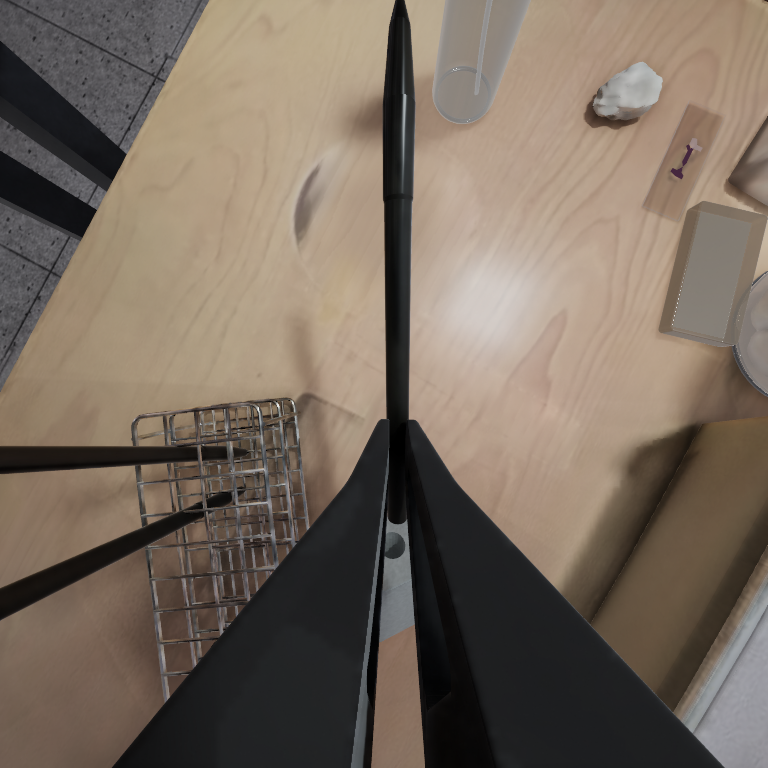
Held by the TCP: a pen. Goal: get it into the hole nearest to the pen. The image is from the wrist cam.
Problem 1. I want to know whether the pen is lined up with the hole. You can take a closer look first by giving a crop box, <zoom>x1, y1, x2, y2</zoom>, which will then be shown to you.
<zoom>280, 420, 460, 600</zoom>
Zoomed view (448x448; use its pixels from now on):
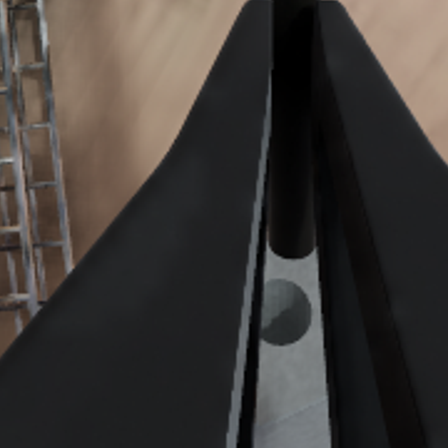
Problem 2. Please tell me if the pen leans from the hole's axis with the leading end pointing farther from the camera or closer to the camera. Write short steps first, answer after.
If it were straight, the pen would be seen about 34° from end-on
It's seen about 47° from end-on
Its tail end leans 47 - 34 = 13° farther from the camera, so its leading end points closer to the camera
Final answer: Closer
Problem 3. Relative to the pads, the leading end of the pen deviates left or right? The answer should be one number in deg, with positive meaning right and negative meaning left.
1
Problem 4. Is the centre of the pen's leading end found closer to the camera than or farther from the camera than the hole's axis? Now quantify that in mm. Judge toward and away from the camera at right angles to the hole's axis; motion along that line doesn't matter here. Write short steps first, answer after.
Leading end at (292, 243), hole at (279, 310)
Gap along the axis ≈ 27.1 mm
Pushed straight in, it lands at (289, 339)
Its miss has a component of 27.9 px closer to the camera
Scale that way ≈ 5.79 px/mm
Offset = 27.9 / 5.79 = 4.8 mm
Final answer: Closer, 4.8 mm
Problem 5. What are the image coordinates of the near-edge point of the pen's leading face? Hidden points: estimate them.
(292, 262)
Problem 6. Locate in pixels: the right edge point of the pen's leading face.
(317, 244)
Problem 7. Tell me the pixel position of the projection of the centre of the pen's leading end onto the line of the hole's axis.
(280, 215)
